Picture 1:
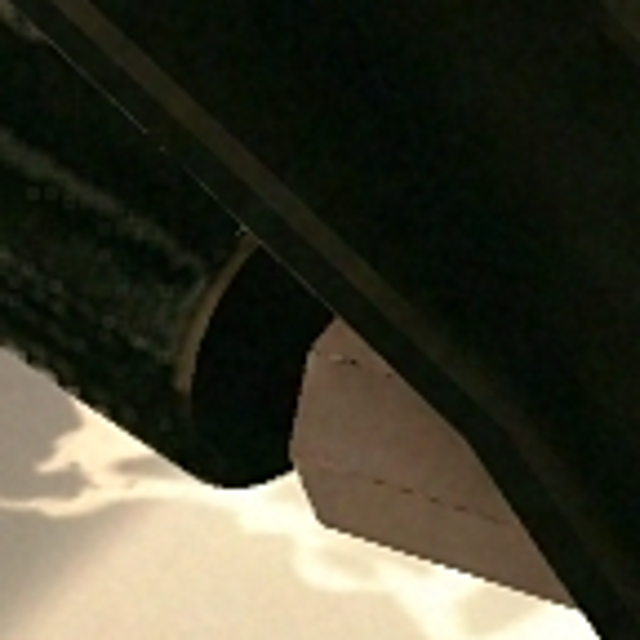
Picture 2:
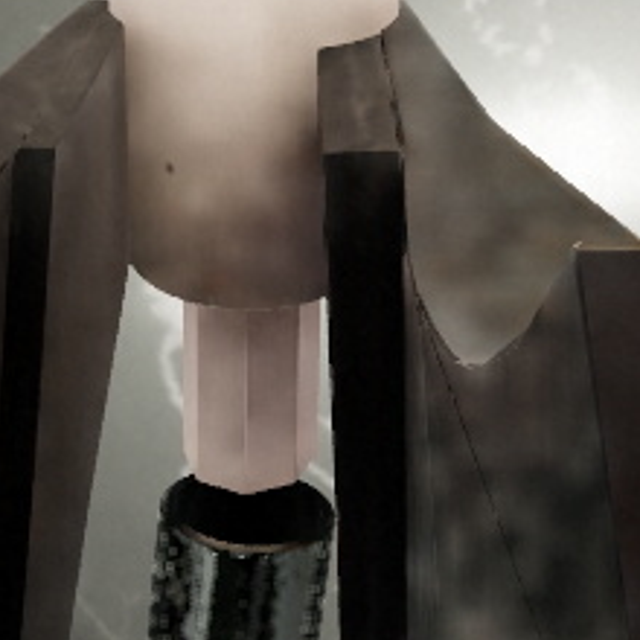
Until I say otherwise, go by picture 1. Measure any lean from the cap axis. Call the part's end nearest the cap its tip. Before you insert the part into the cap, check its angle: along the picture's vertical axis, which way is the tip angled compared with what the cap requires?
Down

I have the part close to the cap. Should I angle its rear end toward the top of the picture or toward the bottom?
Bottom

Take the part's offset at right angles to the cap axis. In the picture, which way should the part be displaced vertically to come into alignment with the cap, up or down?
Up

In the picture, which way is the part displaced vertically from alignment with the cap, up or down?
Down

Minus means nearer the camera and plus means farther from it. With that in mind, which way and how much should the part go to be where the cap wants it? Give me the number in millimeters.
-1.4 mm
